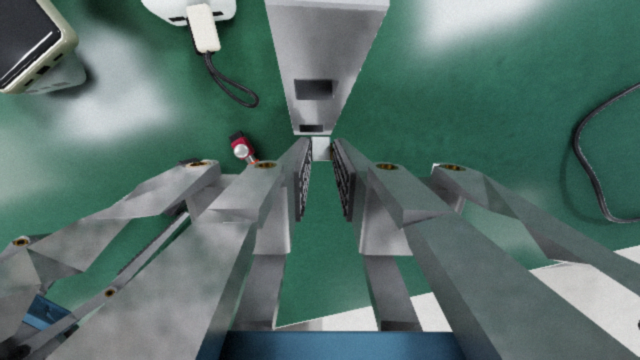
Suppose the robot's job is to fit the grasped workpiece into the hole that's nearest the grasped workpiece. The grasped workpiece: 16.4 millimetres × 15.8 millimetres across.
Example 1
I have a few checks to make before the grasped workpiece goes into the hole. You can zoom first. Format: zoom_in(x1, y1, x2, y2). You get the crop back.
zoom_in(260, 80, 360, 180)
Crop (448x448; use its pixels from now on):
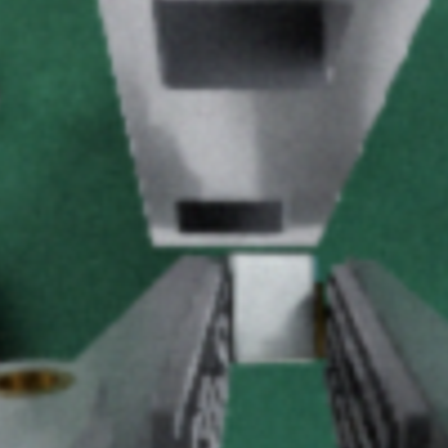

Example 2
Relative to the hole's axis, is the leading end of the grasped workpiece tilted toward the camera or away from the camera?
Toward

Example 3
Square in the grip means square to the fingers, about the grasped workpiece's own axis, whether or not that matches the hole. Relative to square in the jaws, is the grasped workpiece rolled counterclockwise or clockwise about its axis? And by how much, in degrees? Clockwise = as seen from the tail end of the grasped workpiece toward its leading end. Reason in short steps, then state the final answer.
Across its leading end, its midline runs from (212, 255) to (303, 257)
Square in the fingers, that would run from (209, 257) to (308, 254)
So it's rolled about 25° clockwise
Final answer: Clockwise, 25 deg

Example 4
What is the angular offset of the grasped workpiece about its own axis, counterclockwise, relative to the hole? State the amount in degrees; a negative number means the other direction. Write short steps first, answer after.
Across its leading end, its midline runs from (212, 255) to (303, 257)
Matched to the hole, that would run from (209, 257) to (308, 255)
So it's rolled about 20° clockwise
Final answer: -20

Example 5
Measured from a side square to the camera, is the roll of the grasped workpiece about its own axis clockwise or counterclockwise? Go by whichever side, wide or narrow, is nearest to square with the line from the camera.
Clockwise

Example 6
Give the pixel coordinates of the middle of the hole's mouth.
(232, 218)

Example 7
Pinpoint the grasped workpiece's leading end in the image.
(259, 256)

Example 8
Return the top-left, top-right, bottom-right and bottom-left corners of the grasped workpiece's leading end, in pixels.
(195, 260), (231, 250), (326, 252), (282, 261)

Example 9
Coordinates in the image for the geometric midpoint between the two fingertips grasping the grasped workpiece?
(277, 329)

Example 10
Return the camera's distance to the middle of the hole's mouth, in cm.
14.5 cm

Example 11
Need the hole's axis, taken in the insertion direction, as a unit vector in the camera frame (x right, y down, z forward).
[-0.02, -1.00, 0.05]

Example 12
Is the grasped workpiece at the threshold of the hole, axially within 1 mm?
No

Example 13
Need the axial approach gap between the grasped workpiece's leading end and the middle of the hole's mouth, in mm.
7.3 mm

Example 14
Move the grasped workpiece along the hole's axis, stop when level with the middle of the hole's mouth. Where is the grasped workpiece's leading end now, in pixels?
(258, 212)

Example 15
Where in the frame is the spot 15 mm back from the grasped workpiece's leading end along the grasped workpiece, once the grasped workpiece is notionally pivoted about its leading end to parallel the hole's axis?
(260, 347)
